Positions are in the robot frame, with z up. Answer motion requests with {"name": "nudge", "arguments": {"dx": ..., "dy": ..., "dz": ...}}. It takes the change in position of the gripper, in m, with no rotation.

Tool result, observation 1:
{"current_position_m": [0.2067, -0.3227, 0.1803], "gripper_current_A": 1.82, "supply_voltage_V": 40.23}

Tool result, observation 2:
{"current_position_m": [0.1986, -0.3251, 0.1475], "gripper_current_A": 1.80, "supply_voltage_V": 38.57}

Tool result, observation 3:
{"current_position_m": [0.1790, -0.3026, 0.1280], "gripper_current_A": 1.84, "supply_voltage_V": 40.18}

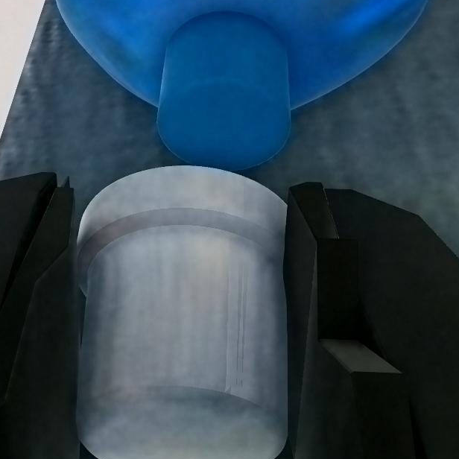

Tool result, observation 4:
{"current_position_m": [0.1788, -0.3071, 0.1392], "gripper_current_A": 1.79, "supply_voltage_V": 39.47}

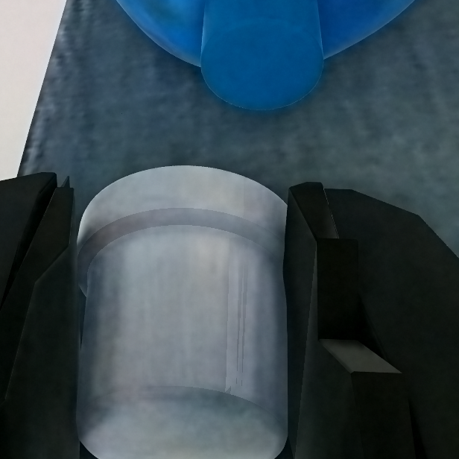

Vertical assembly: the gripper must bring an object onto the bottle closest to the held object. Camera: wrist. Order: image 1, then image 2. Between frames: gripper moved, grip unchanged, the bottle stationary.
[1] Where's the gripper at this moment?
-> [0.1788, -0.3071, 0.1392]

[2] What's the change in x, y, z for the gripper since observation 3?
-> [-0.0002, -0.0045, 0.0112]
